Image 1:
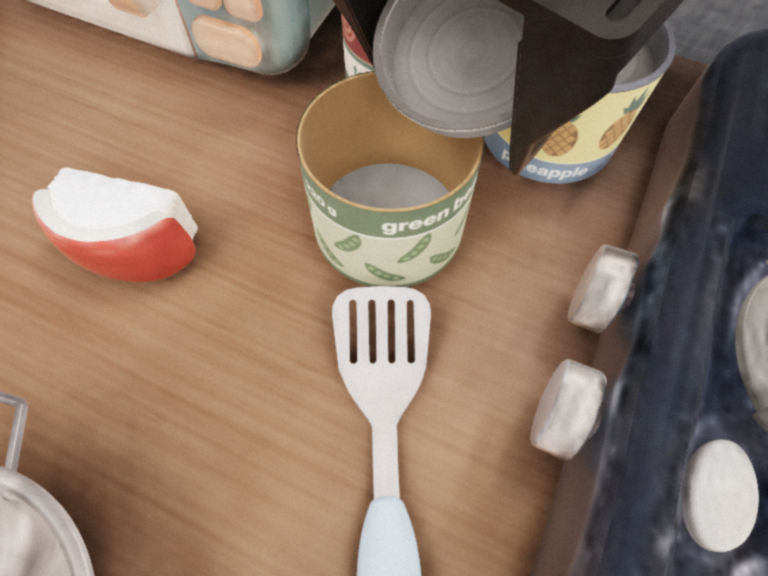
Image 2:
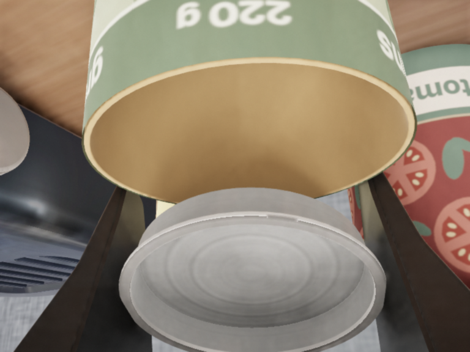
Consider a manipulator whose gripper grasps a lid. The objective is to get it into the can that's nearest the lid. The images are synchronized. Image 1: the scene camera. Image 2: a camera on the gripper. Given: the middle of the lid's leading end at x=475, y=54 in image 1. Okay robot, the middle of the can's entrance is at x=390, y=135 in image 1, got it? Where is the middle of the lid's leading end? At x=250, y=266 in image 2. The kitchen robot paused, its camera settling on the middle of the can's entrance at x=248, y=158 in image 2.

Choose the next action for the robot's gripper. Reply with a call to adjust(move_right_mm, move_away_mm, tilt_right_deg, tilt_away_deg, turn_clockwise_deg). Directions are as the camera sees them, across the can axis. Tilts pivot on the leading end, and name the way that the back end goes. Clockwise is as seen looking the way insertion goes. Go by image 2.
adjust(0.8, -34.8, 2, 24, 0)
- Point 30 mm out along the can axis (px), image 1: x=392, y=57
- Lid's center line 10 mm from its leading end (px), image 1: x=471, y=34
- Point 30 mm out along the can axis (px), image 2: x=257, y=315
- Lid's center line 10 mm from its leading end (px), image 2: x=251, y=300
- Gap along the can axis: 14.9 mm
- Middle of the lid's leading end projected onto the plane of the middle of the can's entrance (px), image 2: x=247, y=211
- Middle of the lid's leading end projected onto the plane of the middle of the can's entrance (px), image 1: x=467, y=90
